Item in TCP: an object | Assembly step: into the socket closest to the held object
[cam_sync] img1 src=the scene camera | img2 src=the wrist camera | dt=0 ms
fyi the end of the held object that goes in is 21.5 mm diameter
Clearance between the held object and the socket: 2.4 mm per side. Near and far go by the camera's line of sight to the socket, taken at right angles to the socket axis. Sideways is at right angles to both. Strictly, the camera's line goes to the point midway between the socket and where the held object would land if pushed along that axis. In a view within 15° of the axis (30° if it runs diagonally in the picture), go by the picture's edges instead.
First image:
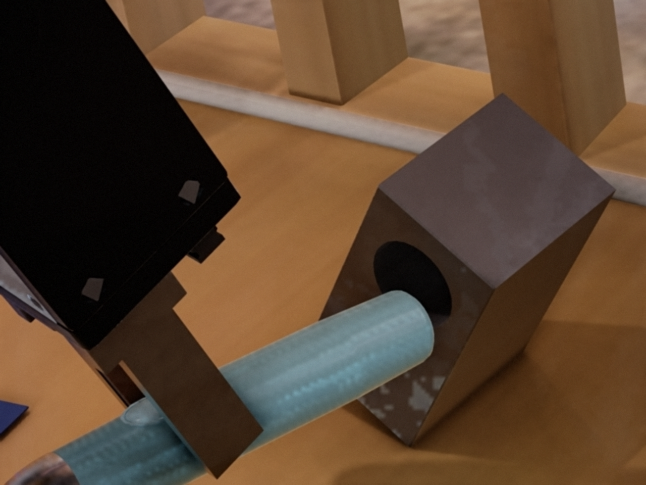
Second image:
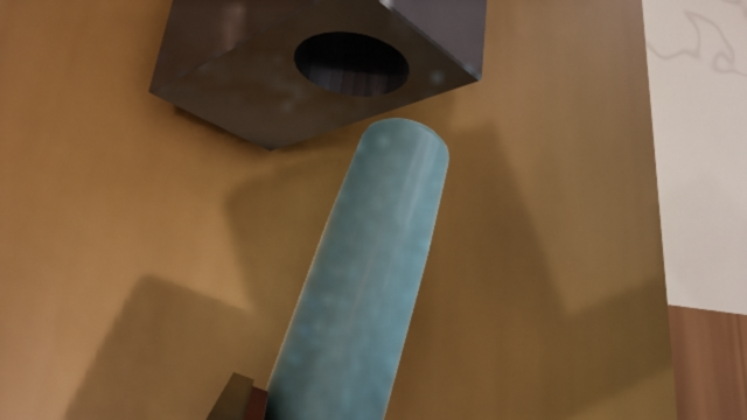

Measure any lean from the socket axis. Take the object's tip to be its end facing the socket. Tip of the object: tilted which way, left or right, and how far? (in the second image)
9.9° to the right
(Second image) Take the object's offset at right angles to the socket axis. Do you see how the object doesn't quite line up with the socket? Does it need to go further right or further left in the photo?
It needs to go further left.
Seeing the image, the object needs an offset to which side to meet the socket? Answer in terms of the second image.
The left
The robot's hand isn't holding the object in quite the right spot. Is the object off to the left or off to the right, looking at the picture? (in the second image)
It's off to the right.
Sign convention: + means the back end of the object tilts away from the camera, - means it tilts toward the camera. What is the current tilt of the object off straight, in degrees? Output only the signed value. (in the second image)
-7.2
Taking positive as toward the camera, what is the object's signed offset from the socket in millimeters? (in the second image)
-0.7 mm
